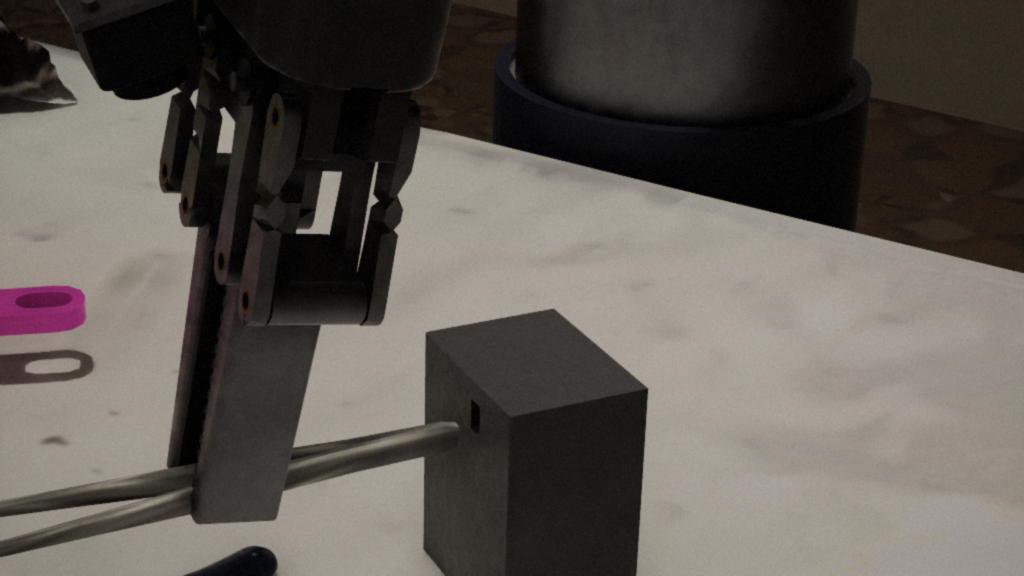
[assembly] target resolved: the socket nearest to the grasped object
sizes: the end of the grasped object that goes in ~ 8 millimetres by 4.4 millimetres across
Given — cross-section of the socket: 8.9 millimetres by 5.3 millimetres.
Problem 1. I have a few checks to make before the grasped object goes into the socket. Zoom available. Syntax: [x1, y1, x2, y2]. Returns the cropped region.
[340, 380, 490, 530]
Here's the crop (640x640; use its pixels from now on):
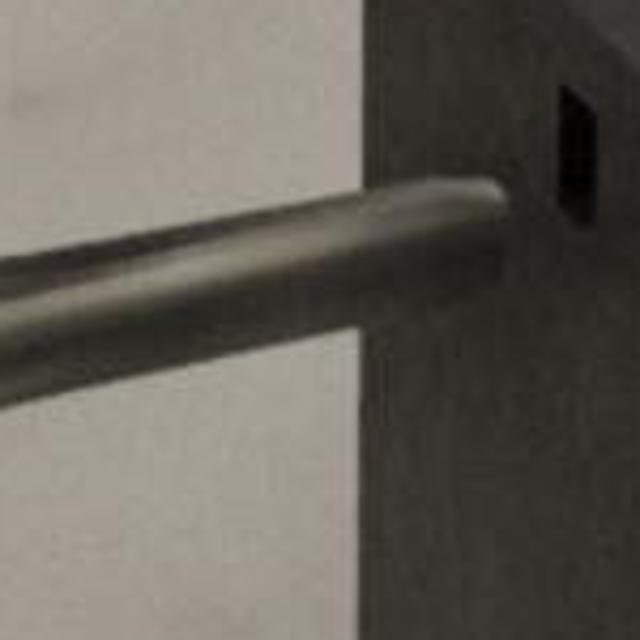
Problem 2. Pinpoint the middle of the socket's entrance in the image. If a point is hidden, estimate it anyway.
[577, 161]
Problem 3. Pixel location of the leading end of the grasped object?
[498, 230]
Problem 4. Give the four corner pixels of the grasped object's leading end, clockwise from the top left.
[492, 173], [509, 194], [505, 286], [488, 265]
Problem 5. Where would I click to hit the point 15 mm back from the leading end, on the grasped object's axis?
[275, 277]
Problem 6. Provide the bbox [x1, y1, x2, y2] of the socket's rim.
[557, 79, 597, 244]
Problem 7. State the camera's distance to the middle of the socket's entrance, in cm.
51.1 cm
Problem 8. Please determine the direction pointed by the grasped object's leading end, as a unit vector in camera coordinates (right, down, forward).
[0.90, -0.16, 0.40]
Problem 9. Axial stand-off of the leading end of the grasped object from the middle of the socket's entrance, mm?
3.3 mm
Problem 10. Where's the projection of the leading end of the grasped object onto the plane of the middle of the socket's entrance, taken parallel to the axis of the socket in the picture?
[547, 220]
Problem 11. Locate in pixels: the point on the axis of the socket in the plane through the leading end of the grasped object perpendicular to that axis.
[528, 172]
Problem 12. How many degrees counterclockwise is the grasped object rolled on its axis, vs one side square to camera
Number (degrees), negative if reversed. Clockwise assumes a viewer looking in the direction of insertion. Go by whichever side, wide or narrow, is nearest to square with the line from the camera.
-35
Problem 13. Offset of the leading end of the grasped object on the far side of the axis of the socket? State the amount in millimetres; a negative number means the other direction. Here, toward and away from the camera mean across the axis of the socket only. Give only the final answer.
+6.6
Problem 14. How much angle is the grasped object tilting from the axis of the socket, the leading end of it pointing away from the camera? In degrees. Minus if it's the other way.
-1
